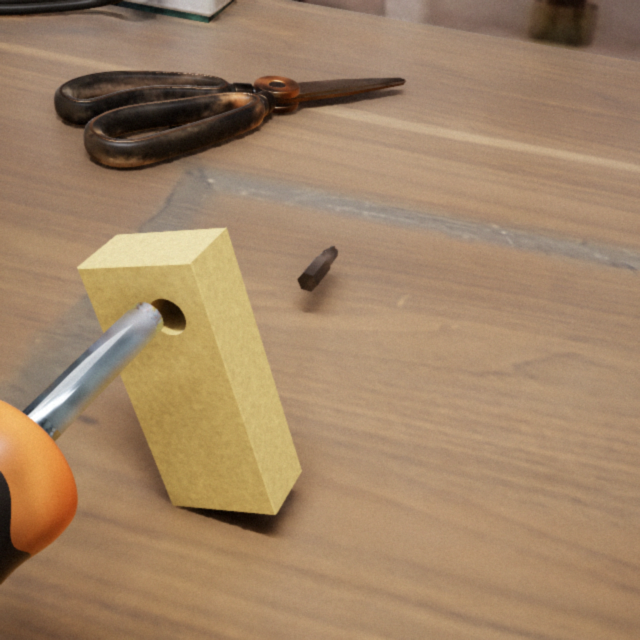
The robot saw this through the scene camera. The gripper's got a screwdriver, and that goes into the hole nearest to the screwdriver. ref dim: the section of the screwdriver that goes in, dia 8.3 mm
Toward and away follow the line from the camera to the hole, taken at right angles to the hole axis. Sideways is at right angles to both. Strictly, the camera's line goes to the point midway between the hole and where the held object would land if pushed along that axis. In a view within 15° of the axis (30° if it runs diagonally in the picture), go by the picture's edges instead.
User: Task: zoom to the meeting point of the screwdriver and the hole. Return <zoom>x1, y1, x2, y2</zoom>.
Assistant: <zoom>70, 260, 230, 420</zoom>
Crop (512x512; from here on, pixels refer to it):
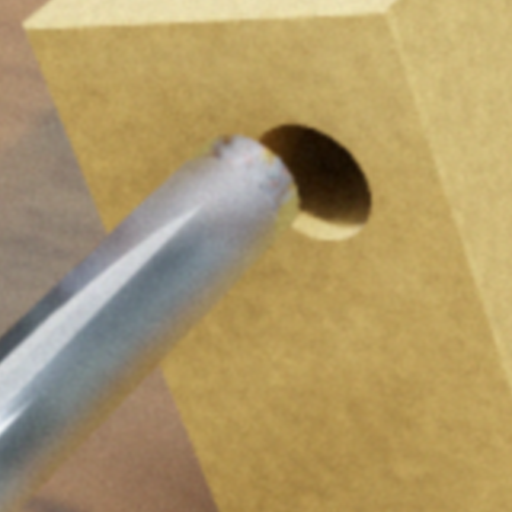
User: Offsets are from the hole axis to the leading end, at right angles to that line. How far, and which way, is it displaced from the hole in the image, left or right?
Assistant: 3.1 mm left
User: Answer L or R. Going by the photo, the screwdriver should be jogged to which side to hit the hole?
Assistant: R
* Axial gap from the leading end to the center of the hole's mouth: 0.0068 m
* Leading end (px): [248, 184]
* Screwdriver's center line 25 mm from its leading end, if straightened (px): [44, 387]
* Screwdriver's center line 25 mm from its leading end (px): [42, 390]
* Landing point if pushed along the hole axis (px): [296, 135]
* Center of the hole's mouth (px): [311, 182]
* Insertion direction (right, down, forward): [0.37, -0.52, 0.77]
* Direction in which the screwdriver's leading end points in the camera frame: [0.37, -0.52, 0.77]
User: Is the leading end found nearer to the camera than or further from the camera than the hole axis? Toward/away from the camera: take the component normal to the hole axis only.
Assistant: Nearer
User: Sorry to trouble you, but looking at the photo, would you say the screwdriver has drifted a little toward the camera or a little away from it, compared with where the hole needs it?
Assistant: toward
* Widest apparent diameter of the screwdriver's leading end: 120 px
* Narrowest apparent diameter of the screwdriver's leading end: 82 px
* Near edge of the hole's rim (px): [345, 148]
